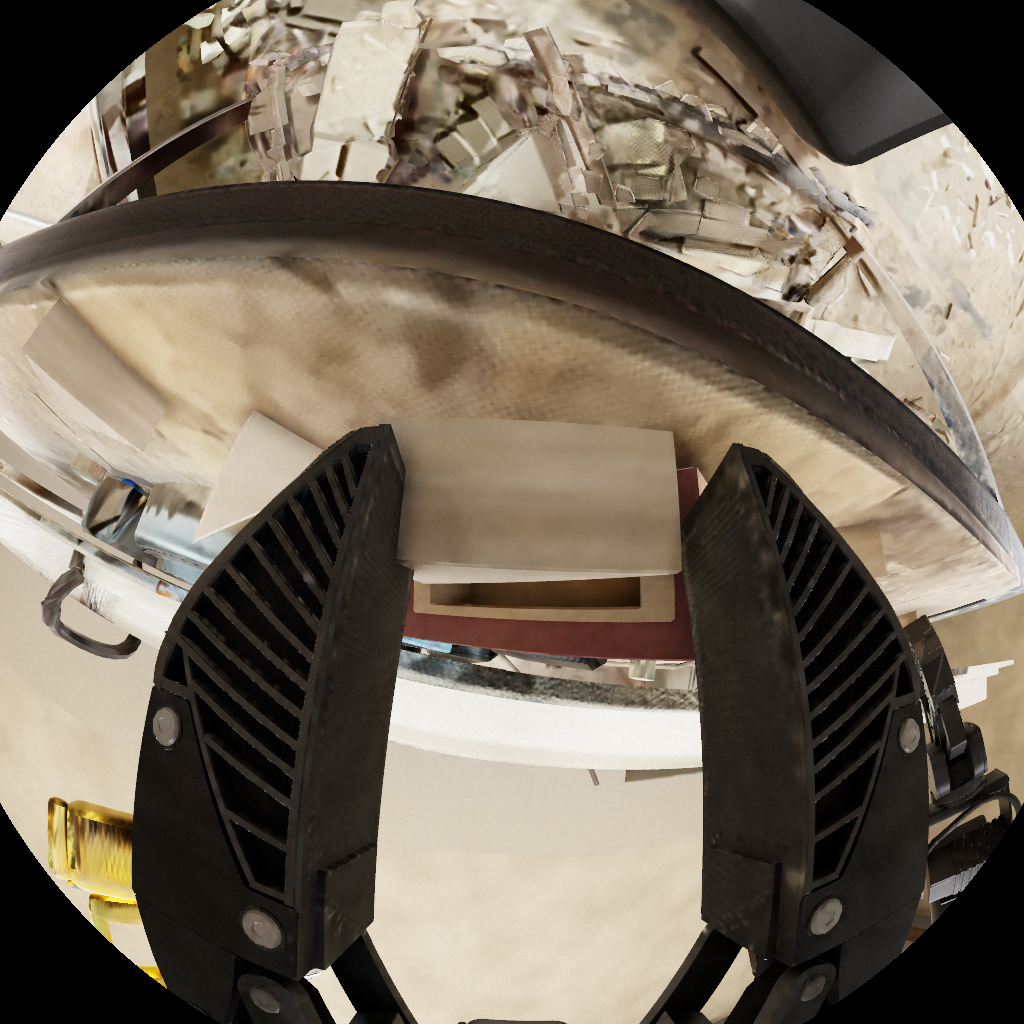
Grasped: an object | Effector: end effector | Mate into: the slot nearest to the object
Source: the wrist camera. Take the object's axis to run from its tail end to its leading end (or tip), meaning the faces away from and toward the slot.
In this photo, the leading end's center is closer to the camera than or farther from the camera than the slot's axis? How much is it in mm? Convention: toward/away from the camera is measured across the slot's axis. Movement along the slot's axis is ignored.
Closer, 18.3 mm
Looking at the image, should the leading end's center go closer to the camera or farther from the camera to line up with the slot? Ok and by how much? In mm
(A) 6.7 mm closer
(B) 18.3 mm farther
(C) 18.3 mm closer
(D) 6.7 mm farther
B
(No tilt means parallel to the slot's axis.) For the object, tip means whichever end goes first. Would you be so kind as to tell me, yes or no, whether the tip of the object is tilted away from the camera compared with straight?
No
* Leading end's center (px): [519, 525]
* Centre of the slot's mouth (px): [517, 562]
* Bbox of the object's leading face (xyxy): [423, 431, 681, 583]
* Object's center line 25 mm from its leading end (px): [420, 498]
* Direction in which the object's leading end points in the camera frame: [0.70, 0.21, 0.69]
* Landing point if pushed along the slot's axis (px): [578, 540]
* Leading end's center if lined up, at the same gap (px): [451, 553]
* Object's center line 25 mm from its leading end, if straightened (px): [433, 503]
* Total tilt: 10°
